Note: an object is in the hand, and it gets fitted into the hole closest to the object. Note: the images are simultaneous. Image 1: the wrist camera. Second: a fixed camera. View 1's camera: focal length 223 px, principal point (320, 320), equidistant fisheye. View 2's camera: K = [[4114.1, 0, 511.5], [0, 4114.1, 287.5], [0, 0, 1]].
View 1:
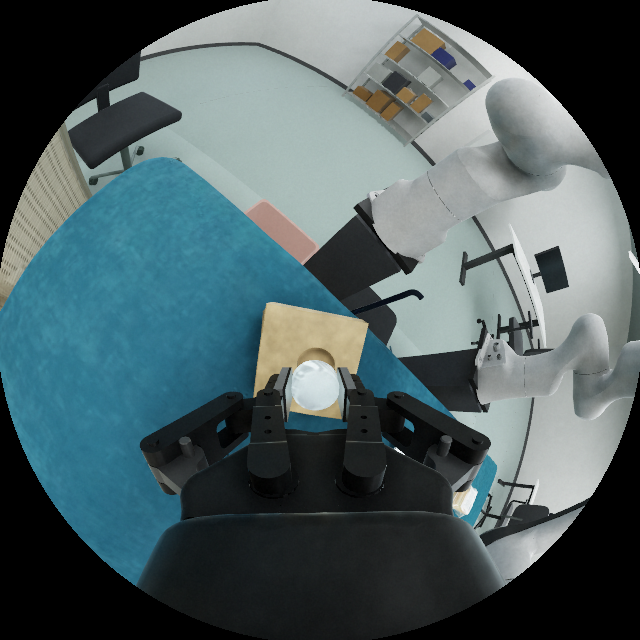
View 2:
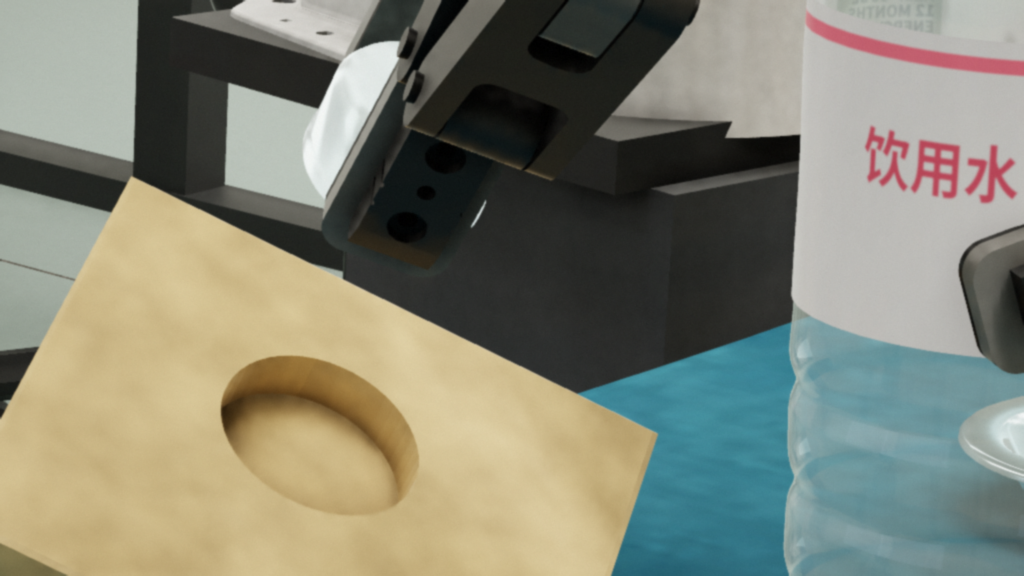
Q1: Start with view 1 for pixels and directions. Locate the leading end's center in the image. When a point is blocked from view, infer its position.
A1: (314, 380)

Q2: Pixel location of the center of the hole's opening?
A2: (315, 365)

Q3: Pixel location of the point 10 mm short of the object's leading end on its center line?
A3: (314, 386)

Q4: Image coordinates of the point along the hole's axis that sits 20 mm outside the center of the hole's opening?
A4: (316, 373)

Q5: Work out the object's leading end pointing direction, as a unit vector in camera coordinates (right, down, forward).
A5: [-0.02, -0.14, 0.99]

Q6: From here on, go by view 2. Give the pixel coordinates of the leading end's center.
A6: (390, 176)

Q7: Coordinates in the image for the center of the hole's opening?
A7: (320, 434)

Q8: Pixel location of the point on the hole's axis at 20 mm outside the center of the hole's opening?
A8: (361, 358)

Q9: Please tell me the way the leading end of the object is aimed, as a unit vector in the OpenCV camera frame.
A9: [-0.38, 0.68, 0.63]

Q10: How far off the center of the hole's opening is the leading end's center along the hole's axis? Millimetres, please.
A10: 61.2 mm

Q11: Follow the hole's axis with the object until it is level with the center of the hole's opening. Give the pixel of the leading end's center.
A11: (265, 420)

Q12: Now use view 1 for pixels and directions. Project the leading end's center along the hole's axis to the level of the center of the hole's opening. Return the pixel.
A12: (314, 355)

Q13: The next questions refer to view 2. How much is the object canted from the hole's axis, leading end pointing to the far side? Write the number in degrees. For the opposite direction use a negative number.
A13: 0.4

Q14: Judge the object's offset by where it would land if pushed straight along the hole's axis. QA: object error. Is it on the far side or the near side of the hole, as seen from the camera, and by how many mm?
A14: Near side, 3.5 mm

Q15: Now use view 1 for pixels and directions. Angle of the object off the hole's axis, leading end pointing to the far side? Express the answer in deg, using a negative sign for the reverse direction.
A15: -0.1
